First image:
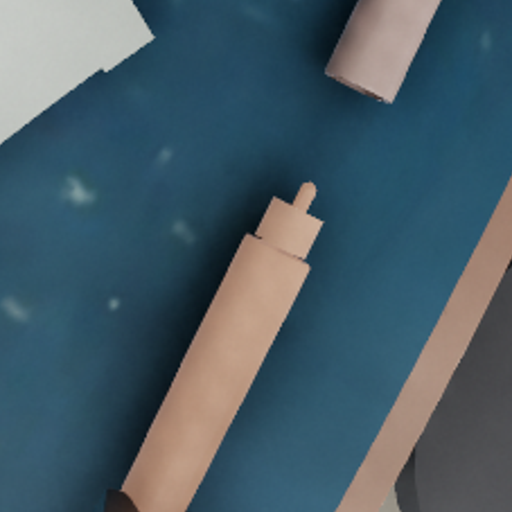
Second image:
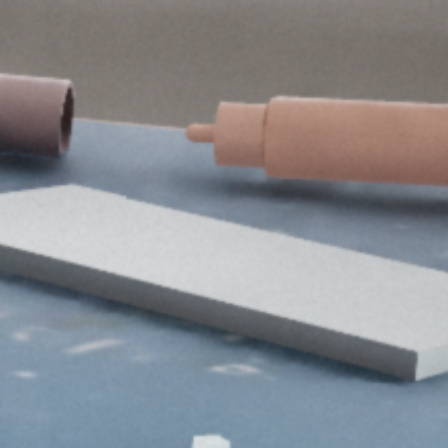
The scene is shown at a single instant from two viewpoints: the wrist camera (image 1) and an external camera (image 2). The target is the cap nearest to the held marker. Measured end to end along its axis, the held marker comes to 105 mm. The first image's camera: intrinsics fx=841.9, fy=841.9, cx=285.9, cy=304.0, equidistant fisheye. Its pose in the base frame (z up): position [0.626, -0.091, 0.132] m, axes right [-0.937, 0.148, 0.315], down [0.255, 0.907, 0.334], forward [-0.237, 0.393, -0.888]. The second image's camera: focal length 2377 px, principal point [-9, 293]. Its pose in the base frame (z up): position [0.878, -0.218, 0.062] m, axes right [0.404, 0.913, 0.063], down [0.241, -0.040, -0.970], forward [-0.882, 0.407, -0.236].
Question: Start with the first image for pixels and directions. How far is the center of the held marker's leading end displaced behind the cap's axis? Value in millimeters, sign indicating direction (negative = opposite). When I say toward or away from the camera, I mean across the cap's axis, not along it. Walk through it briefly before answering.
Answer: The first image: leading end at [311, 183], cap at [357, 87]
The second image: leading end at [185, 132], cap at [66, 120]
Let g be the gap along the axis, d the offset away from the first image's camera, and s the offset to the right in the first image
s ≈ 0.0 mm
In the first image it looks 17.2 mm out along the axis: 1.0 g + 0.08 d = 17.2
In the second image it looks 0.1 mm across the axis (down is positive): 0.84 d - 0.54 s = 0.1
Solving: g = 17.2 mm, d = 0.1 mm
=> 0.1
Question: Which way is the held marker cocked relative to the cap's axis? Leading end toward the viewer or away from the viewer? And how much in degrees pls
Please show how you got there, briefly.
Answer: If it were straight, the held marker would be seen about 92° from end-on
It's seen about 88° from end-on
Its rear end leans 92 - 88 = 4° toward the viewer, so its leading end points away from the viewer
=> 4° away
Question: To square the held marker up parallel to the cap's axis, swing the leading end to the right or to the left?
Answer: left
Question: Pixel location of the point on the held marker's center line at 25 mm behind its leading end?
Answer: [243, 319]
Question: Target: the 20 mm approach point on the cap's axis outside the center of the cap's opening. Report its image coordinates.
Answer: [304, 198]
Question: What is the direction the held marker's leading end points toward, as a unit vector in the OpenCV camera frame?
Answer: [0.45, -0.89, -0.11]
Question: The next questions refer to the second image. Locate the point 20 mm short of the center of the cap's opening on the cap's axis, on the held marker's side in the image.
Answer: [205, 133]
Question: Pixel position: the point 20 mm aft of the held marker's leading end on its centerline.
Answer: [326, 139]
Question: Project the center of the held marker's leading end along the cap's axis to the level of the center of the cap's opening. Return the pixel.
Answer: [66, 120]
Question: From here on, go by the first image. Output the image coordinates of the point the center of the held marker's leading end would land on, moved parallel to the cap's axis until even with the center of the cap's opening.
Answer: [357, 87]
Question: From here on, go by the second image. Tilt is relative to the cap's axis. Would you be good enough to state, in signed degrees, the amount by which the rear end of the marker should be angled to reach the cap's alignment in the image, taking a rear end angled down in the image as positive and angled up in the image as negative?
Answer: +3°
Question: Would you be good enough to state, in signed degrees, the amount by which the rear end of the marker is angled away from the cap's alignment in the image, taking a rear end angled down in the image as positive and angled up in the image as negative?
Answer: -3°
